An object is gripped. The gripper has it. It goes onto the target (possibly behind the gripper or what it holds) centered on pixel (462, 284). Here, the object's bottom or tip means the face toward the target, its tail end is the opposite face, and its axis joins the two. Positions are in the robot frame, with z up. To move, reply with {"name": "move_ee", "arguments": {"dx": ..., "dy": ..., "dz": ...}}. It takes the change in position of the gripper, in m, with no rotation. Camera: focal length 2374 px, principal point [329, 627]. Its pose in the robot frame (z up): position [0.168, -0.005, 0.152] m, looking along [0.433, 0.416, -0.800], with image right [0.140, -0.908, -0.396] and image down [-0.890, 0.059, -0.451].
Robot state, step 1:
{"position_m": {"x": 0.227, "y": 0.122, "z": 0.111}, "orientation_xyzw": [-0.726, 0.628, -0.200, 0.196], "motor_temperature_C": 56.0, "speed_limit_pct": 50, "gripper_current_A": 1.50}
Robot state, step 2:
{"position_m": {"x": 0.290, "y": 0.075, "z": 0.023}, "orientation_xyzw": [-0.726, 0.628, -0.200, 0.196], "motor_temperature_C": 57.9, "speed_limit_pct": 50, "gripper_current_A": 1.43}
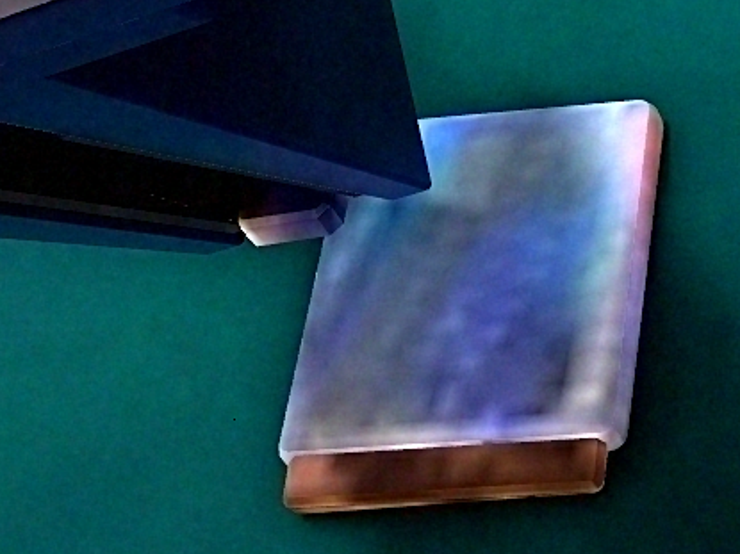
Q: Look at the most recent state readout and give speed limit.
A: 50%

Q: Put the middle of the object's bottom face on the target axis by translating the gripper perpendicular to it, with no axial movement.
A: {"name": "move_ee", "arguments": {"dx": -0.003, "dy": -0.009, "dz": 0.000}}

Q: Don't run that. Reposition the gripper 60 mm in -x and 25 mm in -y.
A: {"name": "move_ee", "arguments": {"dx": -0.060, "dy": -0.025, "dz": 0.000}}

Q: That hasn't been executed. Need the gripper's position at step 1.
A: {"x": 0.227, "y": 0.122, "z": 0.111}
